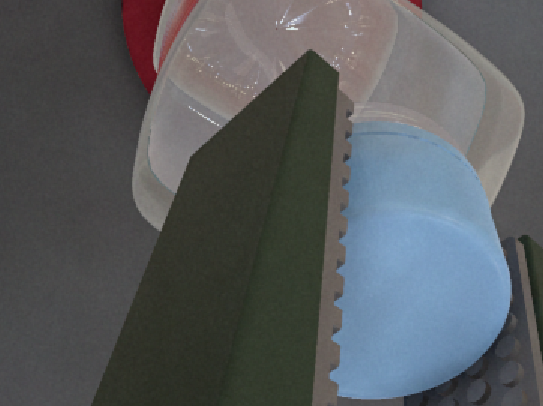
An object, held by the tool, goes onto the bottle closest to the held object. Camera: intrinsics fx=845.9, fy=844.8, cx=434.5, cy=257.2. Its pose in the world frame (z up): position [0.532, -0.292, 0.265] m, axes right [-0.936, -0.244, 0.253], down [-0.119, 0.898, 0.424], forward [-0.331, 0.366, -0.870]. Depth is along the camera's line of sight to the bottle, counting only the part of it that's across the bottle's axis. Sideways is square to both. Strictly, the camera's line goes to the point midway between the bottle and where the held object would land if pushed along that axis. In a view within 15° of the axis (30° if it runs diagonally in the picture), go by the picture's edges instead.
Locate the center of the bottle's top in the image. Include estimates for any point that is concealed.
(367, 217)

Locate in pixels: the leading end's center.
(371, 222)

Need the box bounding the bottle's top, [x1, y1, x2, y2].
[248, 103, 479, 318]

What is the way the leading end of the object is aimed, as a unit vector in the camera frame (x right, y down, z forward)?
[-0.15, -0.61, 0.78]

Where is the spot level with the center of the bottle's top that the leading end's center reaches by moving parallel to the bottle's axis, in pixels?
(362, 202)

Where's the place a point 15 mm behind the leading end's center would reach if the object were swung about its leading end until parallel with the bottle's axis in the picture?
(395, 270)

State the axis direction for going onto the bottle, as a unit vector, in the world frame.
[0.00, 0.00, -1.00]

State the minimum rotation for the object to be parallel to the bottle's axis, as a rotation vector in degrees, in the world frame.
[13, -3, 0]

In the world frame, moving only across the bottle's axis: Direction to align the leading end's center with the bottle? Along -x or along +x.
-x

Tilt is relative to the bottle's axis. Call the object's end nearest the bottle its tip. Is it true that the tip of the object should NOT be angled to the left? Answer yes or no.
no

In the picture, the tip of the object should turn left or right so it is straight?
left

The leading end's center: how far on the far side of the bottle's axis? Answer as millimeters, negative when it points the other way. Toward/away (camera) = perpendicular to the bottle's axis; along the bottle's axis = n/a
-2.5

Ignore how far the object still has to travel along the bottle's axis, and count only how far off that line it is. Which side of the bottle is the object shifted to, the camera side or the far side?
The camera side, 2.5 mm.

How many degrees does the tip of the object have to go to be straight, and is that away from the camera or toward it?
9°, away from the camera

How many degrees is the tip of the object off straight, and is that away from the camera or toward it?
9°, toward the camera

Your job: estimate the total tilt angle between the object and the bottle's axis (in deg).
13°
